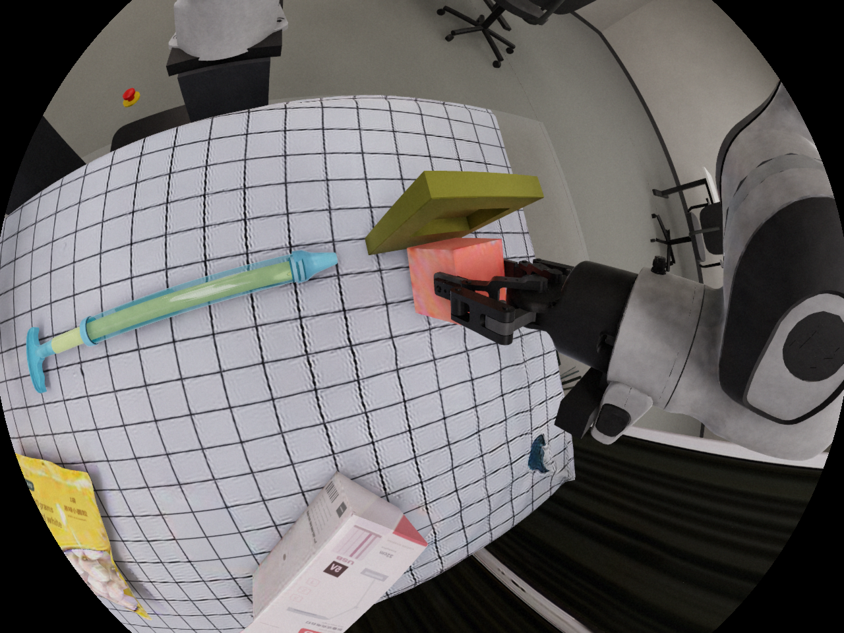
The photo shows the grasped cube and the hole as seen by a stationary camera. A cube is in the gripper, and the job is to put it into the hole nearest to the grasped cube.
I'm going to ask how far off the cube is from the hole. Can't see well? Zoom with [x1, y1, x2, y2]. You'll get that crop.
[360, 130, 540, 310]
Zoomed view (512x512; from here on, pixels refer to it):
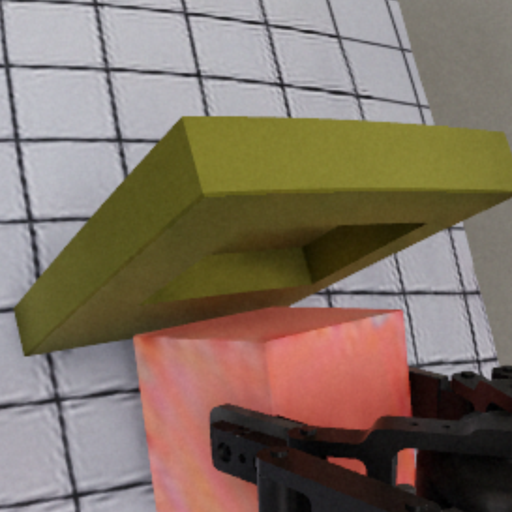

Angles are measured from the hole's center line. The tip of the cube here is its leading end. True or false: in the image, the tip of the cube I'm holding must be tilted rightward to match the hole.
False

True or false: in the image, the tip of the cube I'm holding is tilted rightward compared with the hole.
True

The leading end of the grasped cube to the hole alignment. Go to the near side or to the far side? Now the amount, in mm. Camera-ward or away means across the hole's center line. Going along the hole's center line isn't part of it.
Can't tell exactly from this view: somewhere between 31.0 mm to the near side and 19.0 mm to the near side. A closer look or another angle would help.

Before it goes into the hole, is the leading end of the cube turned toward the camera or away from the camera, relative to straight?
toward

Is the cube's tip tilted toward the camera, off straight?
Yes.

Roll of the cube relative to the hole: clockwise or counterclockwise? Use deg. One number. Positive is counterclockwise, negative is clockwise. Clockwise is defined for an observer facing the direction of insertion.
-9

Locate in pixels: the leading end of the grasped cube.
(269, 320)

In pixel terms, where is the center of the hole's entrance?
(281, 262)

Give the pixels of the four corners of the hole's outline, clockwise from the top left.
(137, 305), (238, 231), (433, 222), (311, 284)

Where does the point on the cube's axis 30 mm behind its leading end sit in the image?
(278, 401)

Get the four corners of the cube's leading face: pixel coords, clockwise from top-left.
(132, 335), (274, 306), (408, 308), (262, 339)

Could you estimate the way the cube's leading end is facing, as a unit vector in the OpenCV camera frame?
[-0.13, -0.93, -0.34]

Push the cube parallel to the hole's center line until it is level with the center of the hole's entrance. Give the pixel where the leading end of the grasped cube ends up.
(260, 285)
